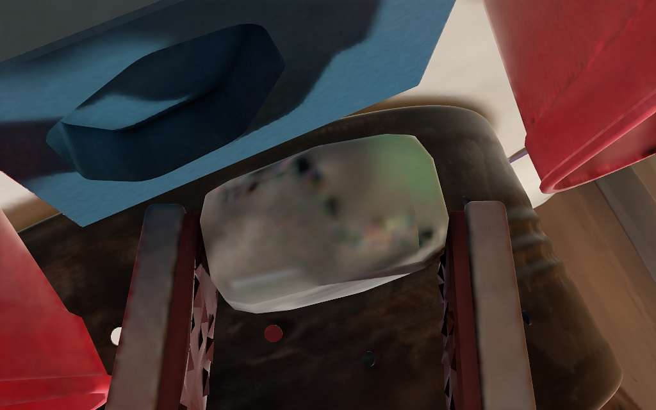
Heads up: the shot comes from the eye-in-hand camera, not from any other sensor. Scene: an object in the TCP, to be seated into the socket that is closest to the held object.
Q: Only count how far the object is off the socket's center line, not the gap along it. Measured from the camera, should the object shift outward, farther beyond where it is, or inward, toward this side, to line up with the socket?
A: Inward
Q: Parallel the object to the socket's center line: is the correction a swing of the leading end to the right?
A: No
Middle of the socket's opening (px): (179, 117)
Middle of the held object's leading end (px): (312, 179)
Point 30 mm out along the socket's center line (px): (259, 302)
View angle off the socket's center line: 69 deg
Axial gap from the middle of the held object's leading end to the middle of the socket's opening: 16.2 mm
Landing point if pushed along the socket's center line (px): (268, 85)
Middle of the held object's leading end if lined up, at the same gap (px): (221, 215)
